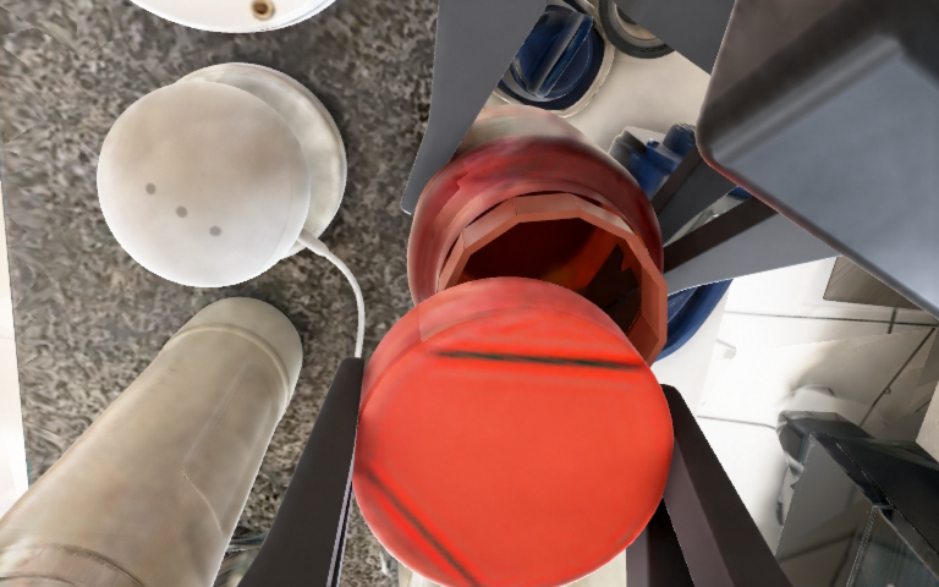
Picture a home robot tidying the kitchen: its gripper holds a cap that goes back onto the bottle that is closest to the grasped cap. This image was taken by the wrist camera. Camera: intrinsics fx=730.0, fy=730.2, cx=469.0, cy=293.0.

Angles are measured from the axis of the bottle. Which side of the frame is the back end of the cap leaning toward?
Right

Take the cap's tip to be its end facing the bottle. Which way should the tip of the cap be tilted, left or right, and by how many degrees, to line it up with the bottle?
Right, 3 degrees

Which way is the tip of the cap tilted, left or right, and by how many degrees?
Left, 3 degrees

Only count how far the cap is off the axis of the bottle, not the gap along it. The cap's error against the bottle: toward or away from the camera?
Away

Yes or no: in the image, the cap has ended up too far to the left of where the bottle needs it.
Yes
